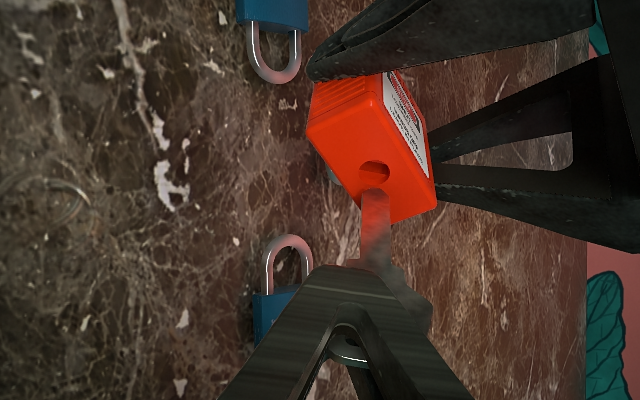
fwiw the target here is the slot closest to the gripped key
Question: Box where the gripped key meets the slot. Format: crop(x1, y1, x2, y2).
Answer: crop(290, 140, 460, 310)
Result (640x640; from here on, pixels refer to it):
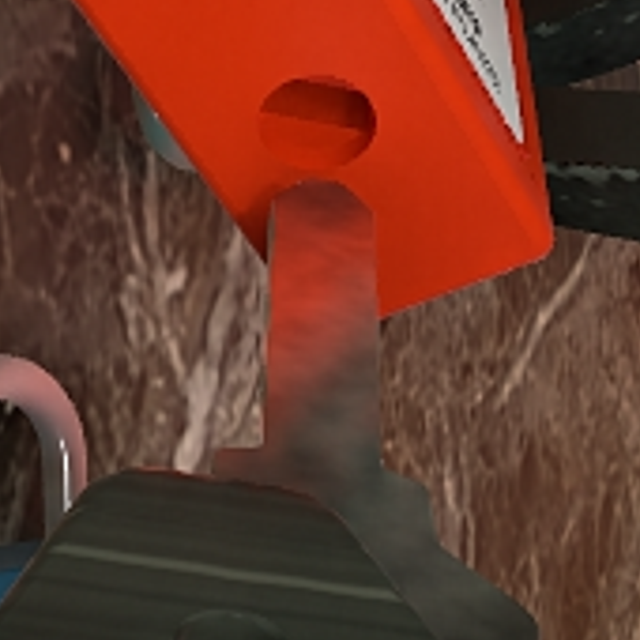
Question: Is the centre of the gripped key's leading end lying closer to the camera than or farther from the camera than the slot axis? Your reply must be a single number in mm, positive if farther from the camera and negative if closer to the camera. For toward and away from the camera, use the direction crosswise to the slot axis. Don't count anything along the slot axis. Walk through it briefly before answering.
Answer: Leading end at (322, 191), slot at (316, 123)
Gap along the axis ≈ 1.6 mm
Pushed straight in, it lands at (322, 177)
Its miss has a component of 53.6 px farther from the camera
Scale that way ≈ 11.08 px/mm
Offset = 53.6 / 11.08 = 4.8 mm
Final answer: +4.8
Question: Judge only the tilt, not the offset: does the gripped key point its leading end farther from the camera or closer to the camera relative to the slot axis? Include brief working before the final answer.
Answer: Leading end at (322, 191)
30 mm back along its center line: (319, 483)
If it were straight, that would be at (325, 513)
The difference has a component of 28.5 px closer to the camera
At about 11.36 px/mm, that's 28.5 / 11.36 = 2.5 mm
Its back end leans asin(2.5 / 30) = 5° that way, so its leading end points farther from the camera
Final answer: Farther
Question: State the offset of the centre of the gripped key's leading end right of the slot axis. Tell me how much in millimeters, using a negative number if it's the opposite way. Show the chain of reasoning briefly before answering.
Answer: Leading end at (322, 191), slot at (316, 123)
Gap along the axis ≈ 1.6 mm
Pushed straight in, it lands at (322, 177)
Its miss has a component of 5.8 px right
Scale that way ≈ 14.19 px/mm
Offset = 5.8 / 14.19 = 0.4 mm
Final answer: +0.4
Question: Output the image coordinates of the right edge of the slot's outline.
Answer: (377, 123)
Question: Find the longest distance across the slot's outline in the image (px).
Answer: 120 px
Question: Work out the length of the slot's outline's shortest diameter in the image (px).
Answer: 94 px
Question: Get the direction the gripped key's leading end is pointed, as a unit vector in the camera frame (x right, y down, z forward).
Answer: [0.09, -0.58, 0.81]
